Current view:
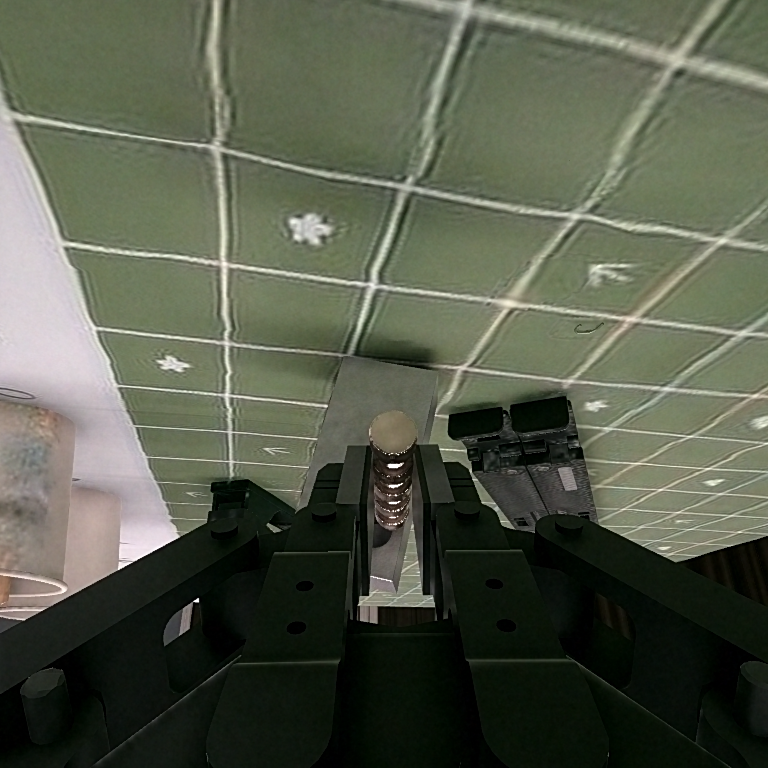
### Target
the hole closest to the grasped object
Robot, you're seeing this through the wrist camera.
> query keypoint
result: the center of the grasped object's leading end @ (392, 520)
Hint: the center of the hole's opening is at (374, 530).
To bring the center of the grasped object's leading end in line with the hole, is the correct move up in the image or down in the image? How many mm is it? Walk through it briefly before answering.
Leading end at (392, 520), hole at (374, 530)
Gap along the axis ≈ 1.0 mm
Pushed straight in, it lands at (392, 520)
Its miss has a component of 9.2 px up in the image
Scale that way ≈ 2.8 px/mm
Offset = 9.2 / 2.8 = 3.3 mm
Final answer: Down, 3.3 mm
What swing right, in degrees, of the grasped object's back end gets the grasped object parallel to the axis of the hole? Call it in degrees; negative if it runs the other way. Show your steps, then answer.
Leading end at (392, 520)
50 mm back along its center line: (392, 472)
If it were straight, that would be at (381, 474)
The difference has a component of 10.9 px right
At about 3.56 px/mm, that's 10.9 / 3.56 = 3.1 mm
Its back end leans asin(3.1 / 50) = 4° that way, so its leading end points left
Final answer: -4
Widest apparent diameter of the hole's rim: 35 px
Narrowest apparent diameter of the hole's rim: 34 px
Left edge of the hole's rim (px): (357, 530)
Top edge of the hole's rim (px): (374, 512)
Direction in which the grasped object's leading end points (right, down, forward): [0.01, 0.47, 0.88]
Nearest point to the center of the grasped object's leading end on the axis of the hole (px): (374, 529)
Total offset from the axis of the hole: 7.0 mm
